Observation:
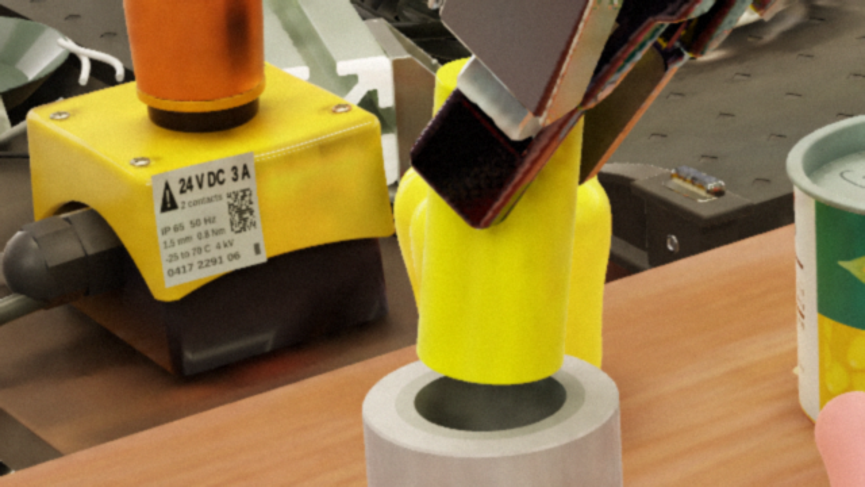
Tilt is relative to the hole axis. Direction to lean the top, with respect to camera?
Toward the camera.
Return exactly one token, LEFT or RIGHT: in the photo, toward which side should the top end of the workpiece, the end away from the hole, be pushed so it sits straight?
LEFT
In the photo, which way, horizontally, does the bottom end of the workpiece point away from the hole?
Left
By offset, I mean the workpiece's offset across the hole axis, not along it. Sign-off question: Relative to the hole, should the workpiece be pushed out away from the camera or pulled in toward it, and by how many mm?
In toward the camera, 3.2 mm
